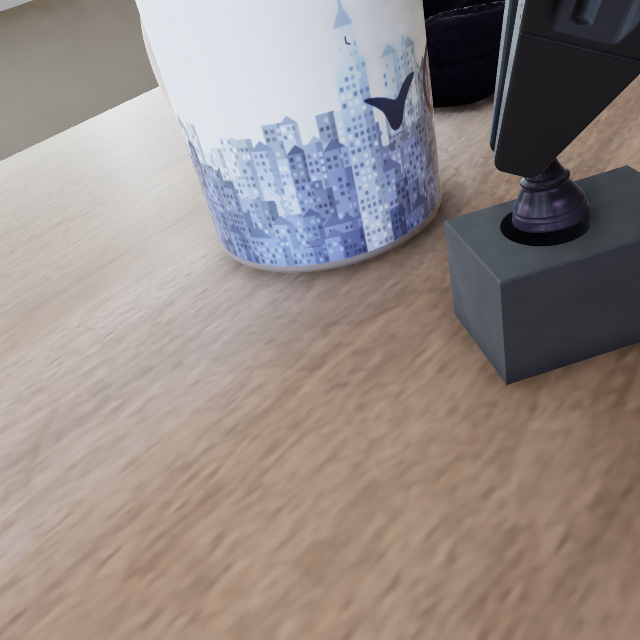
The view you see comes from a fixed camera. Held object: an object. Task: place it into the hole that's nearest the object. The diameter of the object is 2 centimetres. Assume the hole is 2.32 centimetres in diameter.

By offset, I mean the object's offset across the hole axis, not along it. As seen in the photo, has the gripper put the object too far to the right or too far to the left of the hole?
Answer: It has put it too far to the right.
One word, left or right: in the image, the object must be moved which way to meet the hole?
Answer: left
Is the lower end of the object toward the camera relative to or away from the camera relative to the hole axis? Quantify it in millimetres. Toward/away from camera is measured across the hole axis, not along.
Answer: away, 2 mm
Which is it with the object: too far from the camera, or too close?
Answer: Too far from the camera, 2 mm.
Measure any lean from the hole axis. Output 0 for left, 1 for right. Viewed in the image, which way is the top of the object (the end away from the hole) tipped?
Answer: 0
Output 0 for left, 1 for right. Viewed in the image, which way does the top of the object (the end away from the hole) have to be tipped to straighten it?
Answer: 1
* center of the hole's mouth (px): (544, 223)
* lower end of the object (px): (550, 215)
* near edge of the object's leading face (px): (550, 232)
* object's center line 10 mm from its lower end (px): (545, 180)
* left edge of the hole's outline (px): (500, 226)
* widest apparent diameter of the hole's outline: 91 px
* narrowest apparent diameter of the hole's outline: 43 px
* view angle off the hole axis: 60 degrees
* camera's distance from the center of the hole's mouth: 19.3 cm
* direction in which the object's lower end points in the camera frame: [0.31, 0.82, 0.48]
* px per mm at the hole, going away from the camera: 1.9
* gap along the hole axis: 1 mm
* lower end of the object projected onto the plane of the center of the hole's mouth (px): (550, 219)
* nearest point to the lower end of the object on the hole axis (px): (544, 219)
